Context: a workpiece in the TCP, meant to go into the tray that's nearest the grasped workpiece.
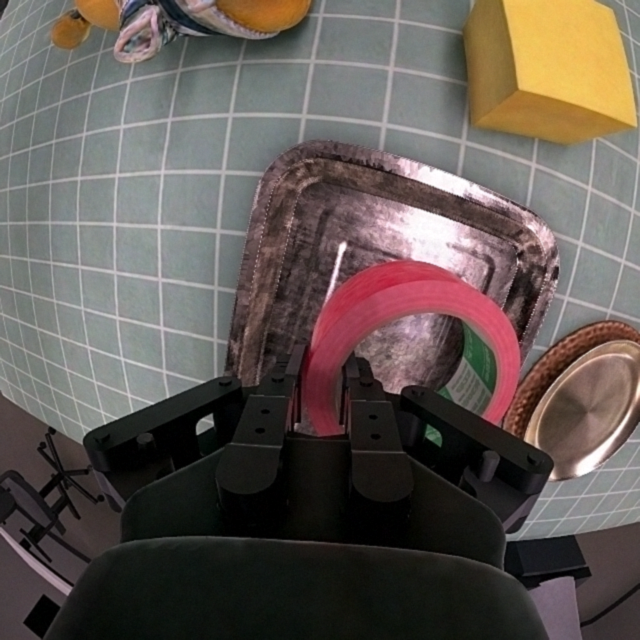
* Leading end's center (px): (402, 351)
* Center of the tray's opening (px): (369, 378)
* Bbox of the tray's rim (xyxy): [227, 150, 556, 513]
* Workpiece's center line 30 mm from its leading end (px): (413, 379)
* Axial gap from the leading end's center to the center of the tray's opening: 10.9 mm
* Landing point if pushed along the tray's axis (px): (400, 343)
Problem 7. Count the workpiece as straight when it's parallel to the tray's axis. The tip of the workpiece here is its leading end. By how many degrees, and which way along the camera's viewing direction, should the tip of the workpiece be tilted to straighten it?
2° away from the camera
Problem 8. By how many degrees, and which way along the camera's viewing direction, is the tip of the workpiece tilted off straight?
2° toward the camera
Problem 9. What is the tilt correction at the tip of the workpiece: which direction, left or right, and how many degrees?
Right, 6°
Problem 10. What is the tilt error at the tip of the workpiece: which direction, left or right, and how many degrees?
Left, 6°
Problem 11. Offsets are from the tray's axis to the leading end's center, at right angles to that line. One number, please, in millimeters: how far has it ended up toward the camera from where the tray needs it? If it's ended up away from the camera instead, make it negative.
+21.6 mm
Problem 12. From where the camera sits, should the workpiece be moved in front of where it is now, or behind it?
behind
